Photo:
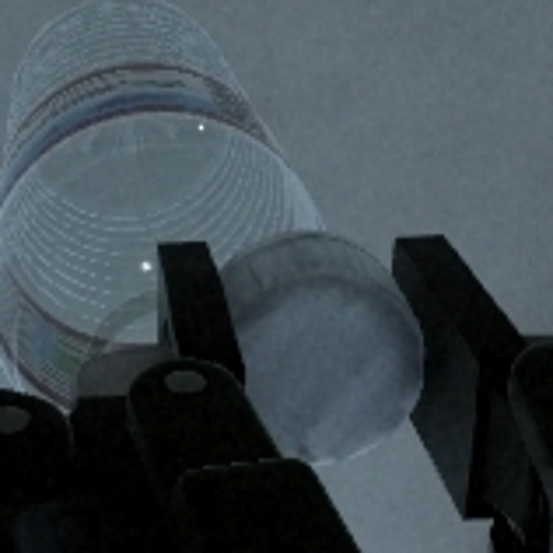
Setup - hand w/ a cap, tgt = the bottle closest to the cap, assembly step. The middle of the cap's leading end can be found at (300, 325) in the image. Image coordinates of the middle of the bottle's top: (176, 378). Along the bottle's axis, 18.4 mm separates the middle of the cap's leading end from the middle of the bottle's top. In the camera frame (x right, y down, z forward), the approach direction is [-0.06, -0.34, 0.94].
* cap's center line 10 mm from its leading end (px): (314, 358)
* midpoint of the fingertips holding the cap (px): (295, 299)
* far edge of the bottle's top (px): (202, 457)
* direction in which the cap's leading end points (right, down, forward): [-0.05, -0.35, 0.93]
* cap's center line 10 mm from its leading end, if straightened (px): (315, 357)
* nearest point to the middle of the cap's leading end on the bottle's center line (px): (188, 437)
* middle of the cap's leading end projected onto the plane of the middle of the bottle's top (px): (278, 275)
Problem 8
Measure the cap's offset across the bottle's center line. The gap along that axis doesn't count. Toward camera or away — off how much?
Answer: 11.8 mm toward the camera.
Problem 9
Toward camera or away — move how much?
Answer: 11.8 mm away from the camera.
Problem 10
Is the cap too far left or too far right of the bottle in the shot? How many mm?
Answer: Right, 19.6 mm
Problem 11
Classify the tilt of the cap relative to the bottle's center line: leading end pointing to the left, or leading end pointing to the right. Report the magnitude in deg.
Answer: 0.4 degrees right
